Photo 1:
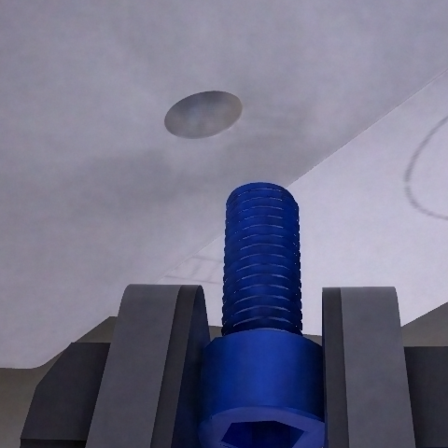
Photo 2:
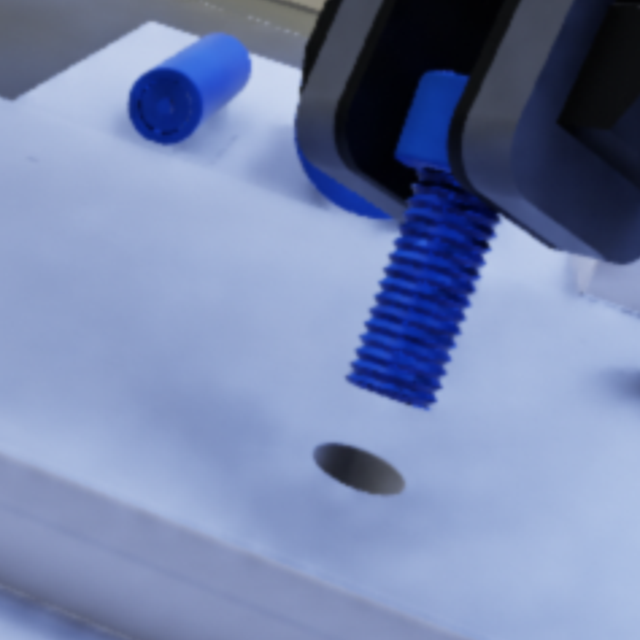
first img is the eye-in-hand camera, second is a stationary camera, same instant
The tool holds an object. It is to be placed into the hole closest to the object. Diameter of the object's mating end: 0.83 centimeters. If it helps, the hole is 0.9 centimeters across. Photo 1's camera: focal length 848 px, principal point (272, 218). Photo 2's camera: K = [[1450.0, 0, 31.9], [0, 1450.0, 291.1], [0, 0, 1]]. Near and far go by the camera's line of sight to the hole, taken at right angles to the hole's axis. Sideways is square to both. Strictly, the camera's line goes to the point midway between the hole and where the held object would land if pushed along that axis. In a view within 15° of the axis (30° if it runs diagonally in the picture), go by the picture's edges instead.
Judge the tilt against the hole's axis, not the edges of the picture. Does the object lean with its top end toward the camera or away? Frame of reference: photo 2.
away

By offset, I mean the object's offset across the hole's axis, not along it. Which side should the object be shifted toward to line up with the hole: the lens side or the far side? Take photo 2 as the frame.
the far side

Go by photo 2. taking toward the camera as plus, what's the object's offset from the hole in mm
+6.2 mm
